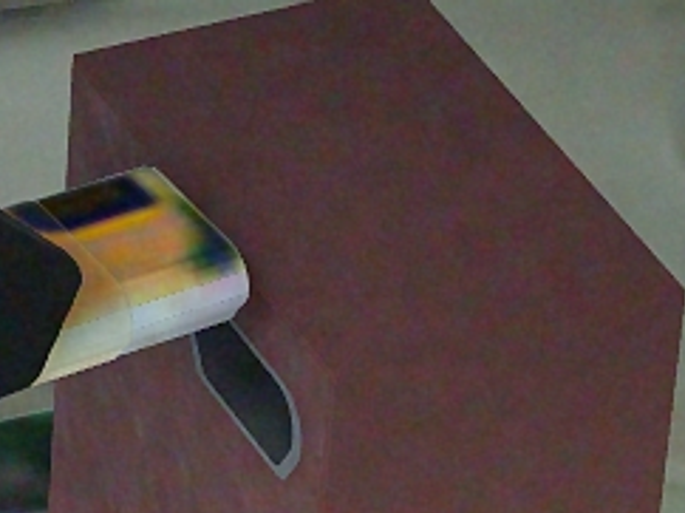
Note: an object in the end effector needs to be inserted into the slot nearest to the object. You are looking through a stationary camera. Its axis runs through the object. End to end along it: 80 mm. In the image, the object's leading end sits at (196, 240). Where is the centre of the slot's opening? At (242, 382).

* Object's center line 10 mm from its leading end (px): (114, 267)
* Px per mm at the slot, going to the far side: 3.7
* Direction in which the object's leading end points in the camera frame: [0.85, -0.30, 0.44]
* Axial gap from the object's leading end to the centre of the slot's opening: 3 mm
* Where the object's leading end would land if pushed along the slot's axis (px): (221, 234)
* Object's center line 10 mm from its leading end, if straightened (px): (109, 261)
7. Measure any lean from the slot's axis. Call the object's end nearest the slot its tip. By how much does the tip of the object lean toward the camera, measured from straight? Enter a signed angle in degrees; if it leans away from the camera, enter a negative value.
-3.7°
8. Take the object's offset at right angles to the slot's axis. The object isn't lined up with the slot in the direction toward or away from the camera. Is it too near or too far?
Too near
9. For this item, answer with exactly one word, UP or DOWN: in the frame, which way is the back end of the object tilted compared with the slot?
DOWN
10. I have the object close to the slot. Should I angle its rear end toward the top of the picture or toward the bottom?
Top
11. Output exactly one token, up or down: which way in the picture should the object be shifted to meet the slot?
down
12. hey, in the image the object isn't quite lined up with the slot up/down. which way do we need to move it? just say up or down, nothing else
down
